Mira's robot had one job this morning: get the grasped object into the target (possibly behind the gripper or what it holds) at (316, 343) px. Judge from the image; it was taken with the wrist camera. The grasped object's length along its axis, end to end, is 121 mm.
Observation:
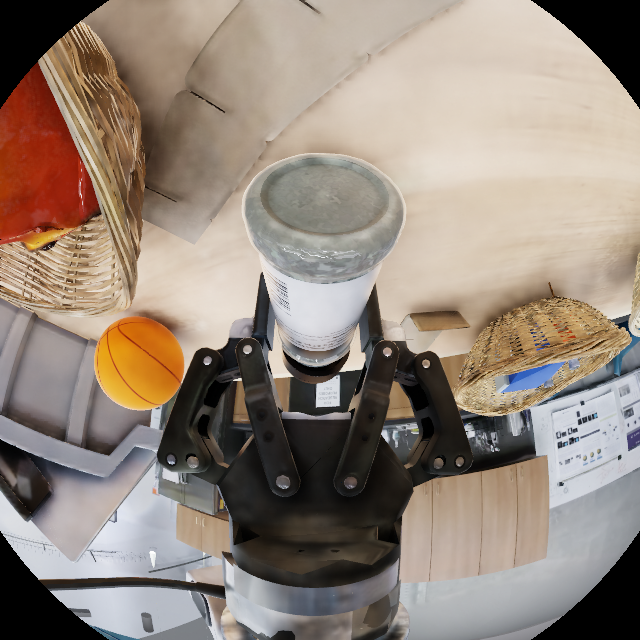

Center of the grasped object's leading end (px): [315, 337]
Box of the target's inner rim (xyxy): [287, 317, 344, 371]
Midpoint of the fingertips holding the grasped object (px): [317, 277]
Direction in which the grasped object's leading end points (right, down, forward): [-0.04, 0.41, 0.91]
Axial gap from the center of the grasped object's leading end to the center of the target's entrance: 9.0 mm
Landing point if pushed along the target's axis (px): [313, 343]
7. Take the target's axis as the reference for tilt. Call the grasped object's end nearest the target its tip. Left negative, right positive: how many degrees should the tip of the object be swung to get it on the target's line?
-4.5°
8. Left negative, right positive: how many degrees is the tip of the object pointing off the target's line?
4.5°
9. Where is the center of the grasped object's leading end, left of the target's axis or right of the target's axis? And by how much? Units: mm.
Left, 1.9 mm
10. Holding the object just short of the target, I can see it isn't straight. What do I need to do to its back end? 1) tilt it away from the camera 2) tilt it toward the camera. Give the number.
1
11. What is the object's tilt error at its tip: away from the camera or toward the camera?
The tip is off by 7.3° away from the camera.
